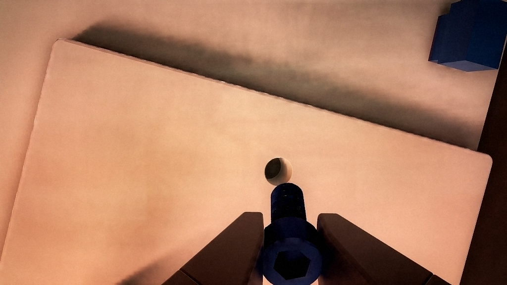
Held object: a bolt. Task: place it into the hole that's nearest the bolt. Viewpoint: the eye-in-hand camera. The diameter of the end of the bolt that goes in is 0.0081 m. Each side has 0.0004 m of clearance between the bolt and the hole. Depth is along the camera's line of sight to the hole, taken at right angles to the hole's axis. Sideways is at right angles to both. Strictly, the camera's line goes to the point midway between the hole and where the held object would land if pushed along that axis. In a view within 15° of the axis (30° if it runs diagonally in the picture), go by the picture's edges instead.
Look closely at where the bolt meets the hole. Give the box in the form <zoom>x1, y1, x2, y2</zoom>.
<zoom>180, 75, 390, 285</zoom>
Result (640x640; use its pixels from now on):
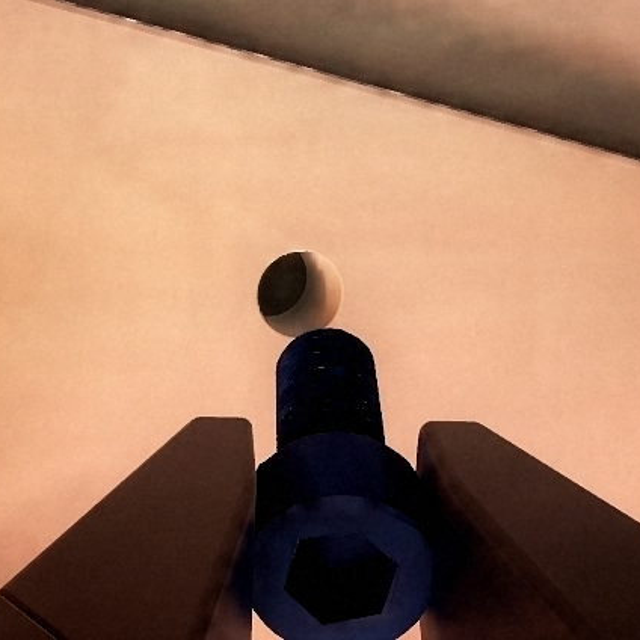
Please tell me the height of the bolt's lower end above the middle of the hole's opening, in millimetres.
37
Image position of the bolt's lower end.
(325, 369)
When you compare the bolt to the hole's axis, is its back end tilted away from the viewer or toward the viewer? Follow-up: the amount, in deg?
2° toward
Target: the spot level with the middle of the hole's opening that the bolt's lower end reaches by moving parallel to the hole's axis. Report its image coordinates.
(230, 303)
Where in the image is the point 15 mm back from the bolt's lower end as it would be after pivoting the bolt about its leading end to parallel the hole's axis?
(381, 407)
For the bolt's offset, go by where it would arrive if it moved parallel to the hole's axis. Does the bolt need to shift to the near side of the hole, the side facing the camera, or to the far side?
far
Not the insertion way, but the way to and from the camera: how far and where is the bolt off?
6 mm too close to the camera
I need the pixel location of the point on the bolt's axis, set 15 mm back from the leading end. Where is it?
(332, 467)
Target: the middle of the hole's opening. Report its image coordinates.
(300, 294)
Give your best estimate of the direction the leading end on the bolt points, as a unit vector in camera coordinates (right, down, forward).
[0.03, -0.38, 0.92]
